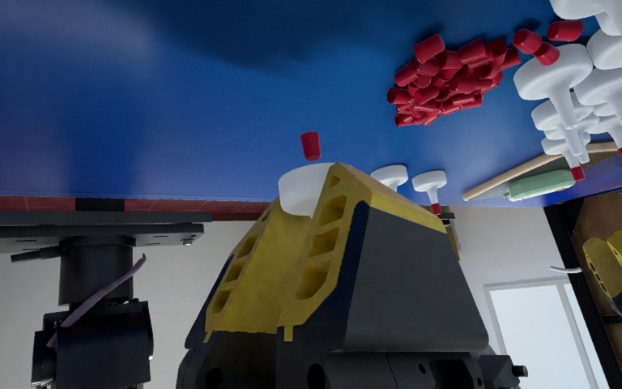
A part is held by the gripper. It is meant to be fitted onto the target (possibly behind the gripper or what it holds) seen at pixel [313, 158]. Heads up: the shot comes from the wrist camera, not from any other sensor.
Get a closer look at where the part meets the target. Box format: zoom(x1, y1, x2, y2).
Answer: zoom(260, 100, 370, 210)
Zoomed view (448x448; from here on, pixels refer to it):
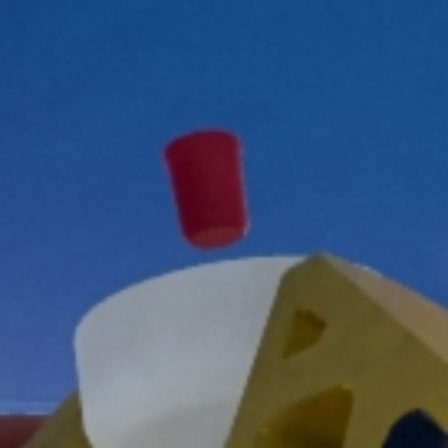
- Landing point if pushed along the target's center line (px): (218, 221)
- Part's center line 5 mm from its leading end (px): (241, 367)
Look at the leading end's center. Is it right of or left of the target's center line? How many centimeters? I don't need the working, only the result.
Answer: 0.0 cm
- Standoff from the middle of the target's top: 1.1 cm
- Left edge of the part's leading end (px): (75, 344)
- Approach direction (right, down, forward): [-0.15, -0.95, 0.27]
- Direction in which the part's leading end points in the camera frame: [-0.13, -0.95, 0.30]
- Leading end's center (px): (234, 320)
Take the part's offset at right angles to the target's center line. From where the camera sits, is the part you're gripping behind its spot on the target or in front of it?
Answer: In front
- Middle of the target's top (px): (216, 238)
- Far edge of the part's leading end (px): (242, 369)
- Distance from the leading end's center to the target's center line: 0.4 cm
